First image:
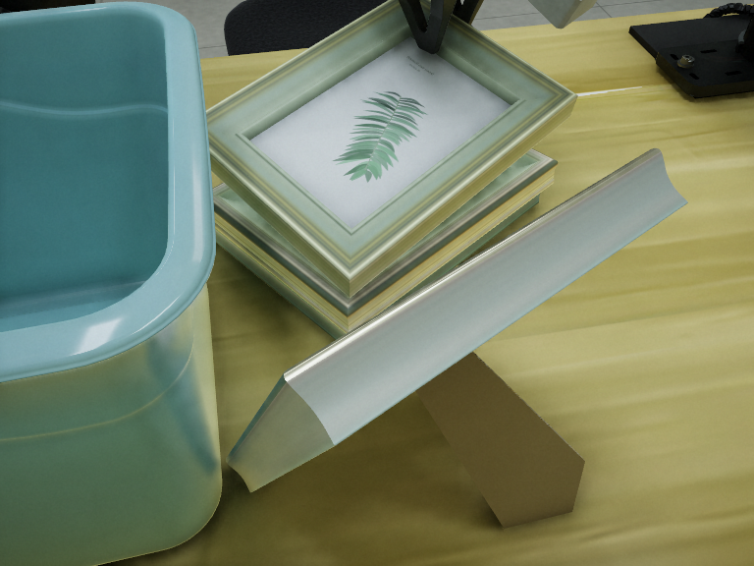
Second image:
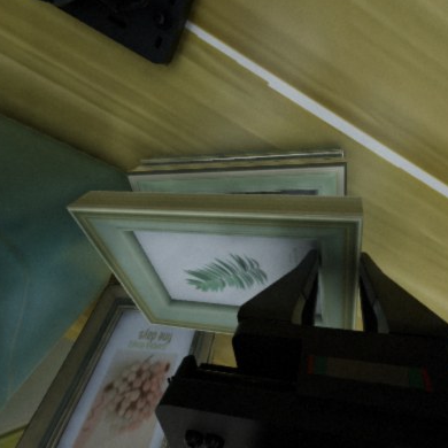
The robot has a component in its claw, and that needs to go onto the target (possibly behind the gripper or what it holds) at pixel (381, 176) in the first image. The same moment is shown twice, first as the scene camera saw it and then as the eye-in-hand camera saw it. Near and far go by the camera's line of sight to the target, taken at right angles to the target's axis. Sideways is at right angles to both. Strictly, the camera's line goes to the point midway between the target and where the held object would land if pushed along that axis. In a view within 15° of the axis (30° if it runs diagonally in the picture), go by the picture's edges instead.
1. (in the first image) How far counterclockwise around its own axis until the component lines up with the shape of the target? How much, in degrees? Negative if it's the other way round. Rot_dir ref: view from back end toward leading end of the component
0

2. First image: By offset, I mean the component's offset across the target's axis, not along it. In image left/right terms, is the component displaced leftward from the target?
No

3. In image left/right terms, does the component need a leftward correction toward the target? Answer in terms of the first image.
Yes

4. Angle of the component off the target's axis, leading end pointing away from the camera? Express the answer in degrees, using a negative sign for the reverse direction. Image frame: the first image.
+13

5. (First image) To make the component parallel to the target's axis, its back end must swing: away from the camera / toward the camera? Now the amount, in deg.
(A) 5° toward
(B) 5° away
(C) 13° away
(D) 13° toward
C

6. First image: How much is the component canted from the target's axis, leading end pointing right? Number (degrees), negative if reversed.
-3

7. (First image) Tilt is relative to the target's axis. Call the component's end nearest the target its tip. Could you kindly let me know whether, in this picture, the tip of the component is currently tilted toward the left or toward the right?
The tip is tilted toward the left.

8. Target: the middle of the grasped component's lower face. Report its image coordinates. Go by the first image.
(383, 132)

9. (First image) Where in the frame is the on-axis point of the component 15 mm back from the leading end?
(384, 114)

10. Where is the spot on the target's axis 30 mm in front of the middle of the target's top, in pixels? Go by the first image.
(381, 137)

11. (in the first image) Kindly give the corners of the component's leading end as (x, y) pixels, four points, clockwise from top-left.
(186, 148), (408, 10), (569, 117), (349, 298)

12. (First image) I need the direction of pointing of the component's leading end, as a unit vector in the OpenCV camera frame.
[-0.03, 0.51, 0.86]

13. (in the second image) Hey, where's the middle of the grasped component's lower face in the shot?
(235, 264)

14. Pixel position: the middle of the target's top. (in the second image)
(243, 240)

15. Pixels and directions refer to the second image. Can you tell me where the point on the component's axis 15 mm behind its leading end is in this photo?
(227, 281)

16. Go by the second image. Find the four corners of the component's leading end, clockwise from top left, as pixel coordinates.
(90, 190), (361, 195), (353, 325), (162, 304)

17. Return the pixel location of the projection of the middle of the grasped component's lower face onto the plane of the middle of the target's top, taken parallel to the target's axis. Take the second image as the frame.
(245, 240)

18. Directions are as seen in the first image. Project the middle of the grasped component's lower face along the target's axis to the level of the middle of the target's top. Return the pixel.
(384, 175)

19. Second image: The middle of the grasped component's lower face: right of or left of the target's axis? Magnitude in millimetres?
Right, 1.5 mm
